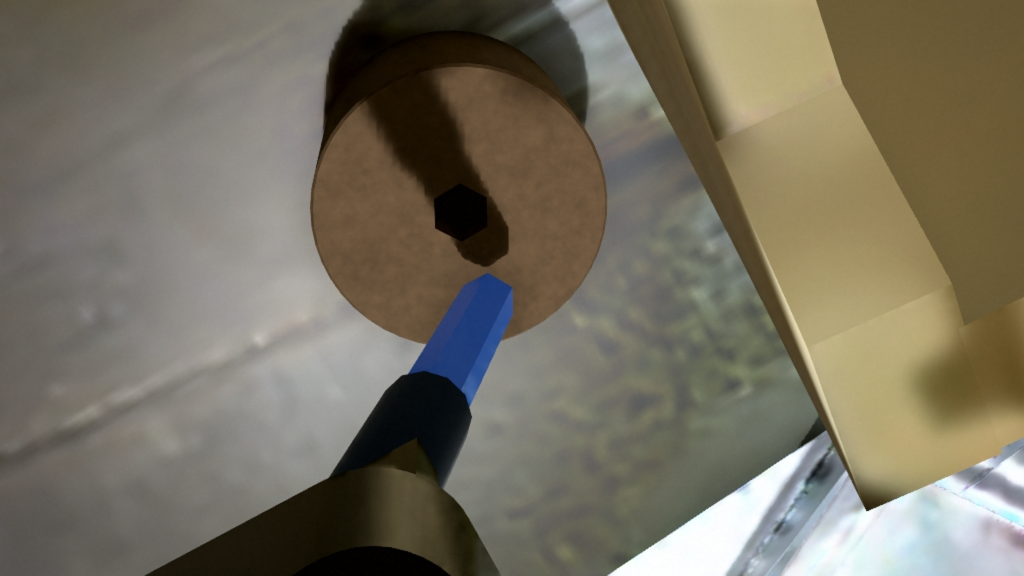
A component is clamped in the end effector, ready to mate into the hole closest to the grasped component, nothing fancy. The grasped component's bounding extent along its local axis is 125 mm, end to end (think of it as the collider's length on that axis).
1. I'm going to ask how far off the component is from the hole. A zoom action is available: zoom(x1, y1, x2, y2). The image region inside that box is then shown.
zoom(300, 120, 620, 440)
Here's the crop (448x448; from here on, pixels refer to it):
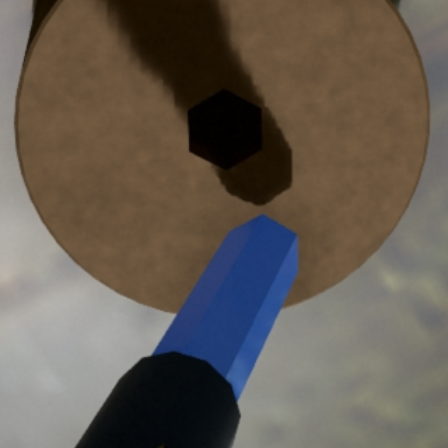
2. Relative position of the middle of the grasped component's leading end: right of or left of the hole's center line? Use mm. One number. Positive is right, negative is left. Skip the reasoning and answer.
1.6
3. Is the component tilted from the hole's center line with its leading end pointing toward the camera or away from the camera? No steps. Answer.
away
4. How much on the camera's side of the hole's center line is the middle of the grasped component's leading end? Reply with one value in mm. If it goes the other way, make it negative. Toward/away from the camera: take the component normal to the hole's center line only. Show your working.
Leading end at [263, 251], hole at [225, 130]
Gap along the axis ≈ 14.4 mm
Pushed straight in, it lands at [254, 209]
Its miss has a component of 83.5 px away from the camera
Scale that way ≈ 7.58 px/mm
Offset = 83.5 / 7.58 = 11.0 mm
Final answer: -11.0
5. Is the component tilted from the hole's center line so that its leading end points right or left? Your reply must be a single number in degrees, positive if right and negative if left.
14
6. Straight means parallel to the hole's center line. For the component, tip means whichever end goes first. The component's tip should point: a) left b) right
a
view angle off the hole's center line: 18 degrees
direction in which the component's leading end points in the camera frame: [0.16, -0.32, 0.94]
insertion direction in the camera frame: [-0.10, -0.36, 0.93]
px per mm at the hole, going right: 8.1
